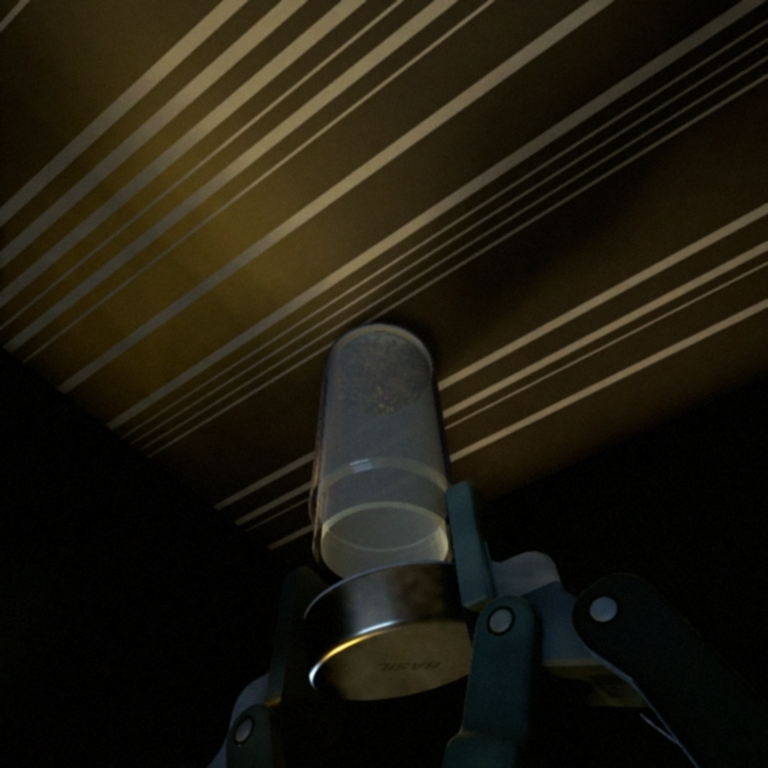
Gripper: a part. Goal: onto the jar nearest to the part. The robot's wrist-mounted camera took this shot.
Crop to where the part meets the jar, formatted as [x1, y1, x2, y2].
[220, 320, 650, 750]
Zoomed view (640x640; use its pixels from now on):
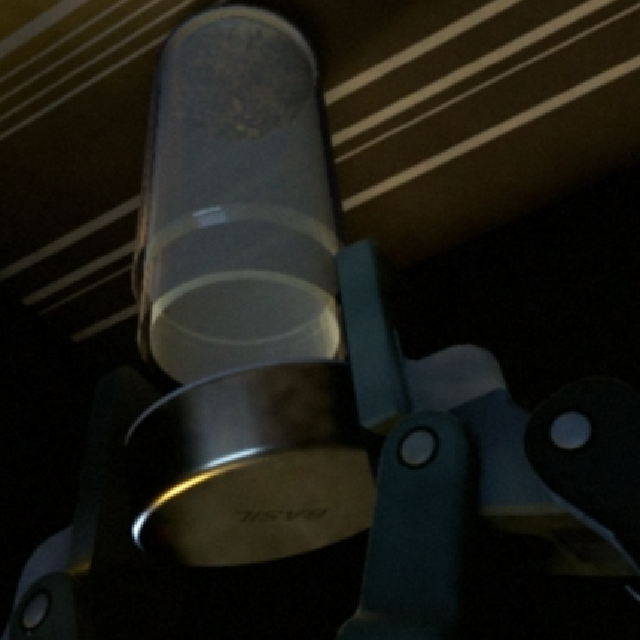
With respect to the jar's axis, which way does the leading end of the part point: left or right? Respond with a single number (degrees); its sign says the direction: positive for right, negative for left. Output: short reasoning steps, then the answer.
Leading end at (261, 427)
10 mm back along its center line: (274, 489)
If it were straight, that would be at (264, 485)
The difference has a component of 9.8 px right
At about 6.46 px/mm, that's 9.8 / 6.46 = 1.5 mm
Its rear end leans asin(1.5 / 10) = 9° that way, so its leading end points left
Answer: -9
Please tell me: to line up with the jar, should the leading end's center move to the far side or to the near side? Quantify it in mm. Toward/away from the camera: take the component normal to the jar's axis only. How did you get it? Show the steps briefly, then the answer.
Leading end at (261, 427), jar at (243, 290)
Gap along the axis ≈ 32.7 mm
Pushed straight on, it lands at (255, 273)
Its miss has a component of 16.8 px to the near side
Scale that way ≈ 3.41 px/mm
Offset = 16.8 / 3.41 = 4.9 mm
Answer: 4.9 mm to the far side
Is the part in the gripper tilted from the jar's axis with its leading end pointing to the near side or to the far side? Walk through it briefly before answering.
If it were straight, the part would be seen about 58° from end-on
It's seen about 67° from end-on
Its rear end leans 67 - 58 = 9° to the far side, so its leading end points to the near side
Answer: near side
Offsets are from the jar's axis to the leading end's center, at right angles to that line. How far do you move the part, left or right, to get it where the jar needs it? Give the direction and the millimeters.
2.4 mm left
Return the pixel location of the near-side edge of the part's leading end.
(263, 360)
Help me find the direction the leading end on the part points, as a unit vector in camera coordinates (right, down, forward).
[-0.18, -0.70, 0.69]
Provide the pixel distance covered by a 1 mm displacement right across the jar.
5.1
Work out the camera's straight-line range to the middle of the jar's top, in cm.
17.4 cm
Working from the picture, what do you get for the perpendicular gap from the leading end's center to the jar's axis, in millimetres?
5.5
